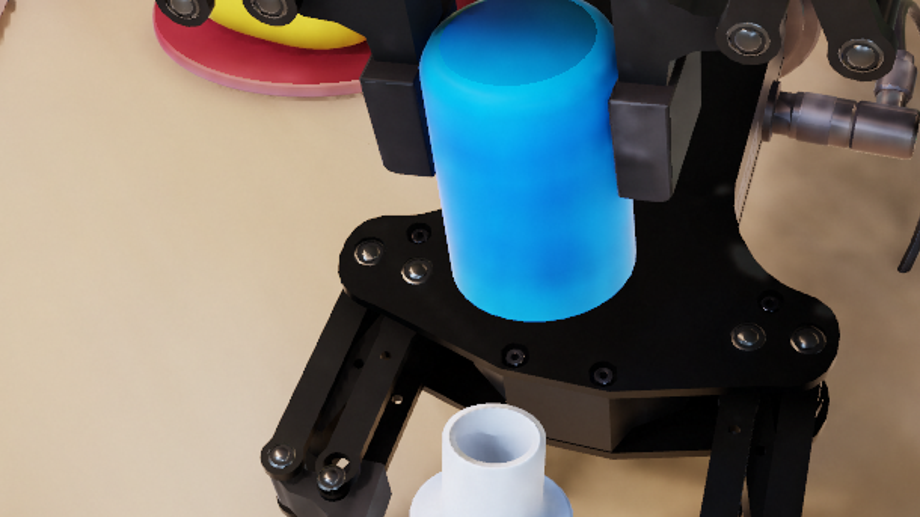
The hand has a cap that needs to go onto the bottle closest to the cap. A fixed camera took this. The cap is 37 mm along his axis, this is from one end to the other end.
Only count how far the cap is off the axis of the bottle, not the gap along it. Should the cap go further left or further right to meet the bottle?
left
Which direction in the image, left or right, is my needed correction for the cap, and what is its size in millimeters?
Left, 6.1 mm
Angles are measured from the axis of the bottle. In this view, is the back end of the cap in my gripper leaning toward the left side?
Yes
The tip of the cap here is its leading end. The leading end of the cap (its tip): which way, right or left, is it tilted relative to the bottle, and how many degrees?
Right, 7°
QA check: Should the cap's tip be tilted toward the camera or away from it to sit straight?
The tip should be tilted 6° toward the camera.
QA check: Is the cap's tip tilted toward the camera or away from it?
The tip is tilted 6° away from the camera.
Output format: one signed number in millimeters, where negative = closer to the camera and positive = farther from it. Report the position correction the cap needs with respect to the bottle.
1.6
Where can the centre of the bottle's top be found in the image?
(494, 437)
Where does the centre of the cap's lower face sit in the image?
(543, 257)
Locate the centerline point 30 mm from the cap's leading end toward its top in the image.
(523, 85)
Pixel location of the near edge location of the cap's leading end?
(542, 321)
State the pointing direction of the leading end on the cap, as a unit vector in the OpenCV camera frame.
[0.15, 0.71, 0.69]
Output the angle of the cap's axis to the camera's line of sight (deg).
48 degrees
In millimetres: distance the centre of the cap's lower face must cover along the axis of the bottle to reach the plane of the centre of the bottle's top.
35.7 mm
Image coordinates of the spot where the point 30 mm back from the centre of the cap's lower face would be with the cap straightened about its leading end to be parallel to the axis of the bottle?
(552, 71)
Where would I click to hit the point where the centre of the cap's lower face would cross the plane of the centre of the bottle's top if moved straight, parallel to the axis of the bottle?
(533, 445)
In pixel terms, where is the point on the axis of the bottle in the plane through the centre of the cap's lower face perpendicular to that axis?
(499, 249)
